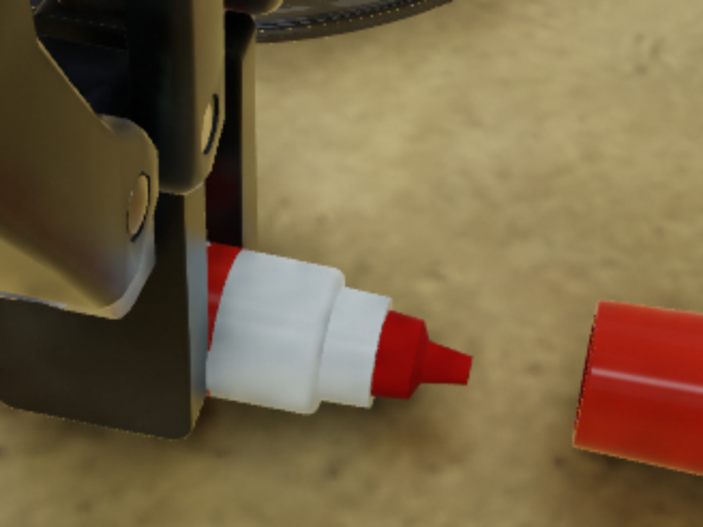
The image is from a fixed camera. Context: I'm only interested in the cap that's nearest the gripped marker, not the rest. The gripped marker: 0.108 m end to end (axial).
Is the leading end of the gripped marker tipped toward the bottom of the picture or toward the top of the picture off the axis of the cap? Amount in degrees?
1° down

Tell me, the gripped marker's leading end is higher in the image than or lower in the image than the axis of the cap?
lower

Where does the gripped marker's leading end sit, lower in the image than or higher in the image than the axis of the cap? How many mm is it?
2.0 mm lower

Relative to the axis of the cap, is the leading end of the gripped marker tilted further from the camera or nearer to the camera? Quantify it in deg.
1° further

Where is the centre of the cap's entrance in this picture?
[585, 372]

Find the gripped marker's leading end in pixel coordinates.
[469, 370]

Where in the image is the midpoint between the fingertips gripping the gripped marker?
[127, 331]

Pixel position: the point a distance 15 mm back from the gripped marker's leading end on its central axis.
[336, 344]

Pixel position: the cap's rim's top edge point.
[595, 312]

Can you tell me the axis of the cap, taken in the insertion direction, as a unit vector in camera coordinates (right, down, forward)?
[0.98, 0.18, -0.01]

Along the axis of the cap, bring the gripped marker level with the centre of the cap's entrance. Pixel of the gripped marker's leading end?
[581, 390]

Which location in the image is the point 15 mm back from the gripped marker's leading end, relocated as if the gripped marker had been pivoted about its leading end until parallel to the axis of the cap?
[335, 346]
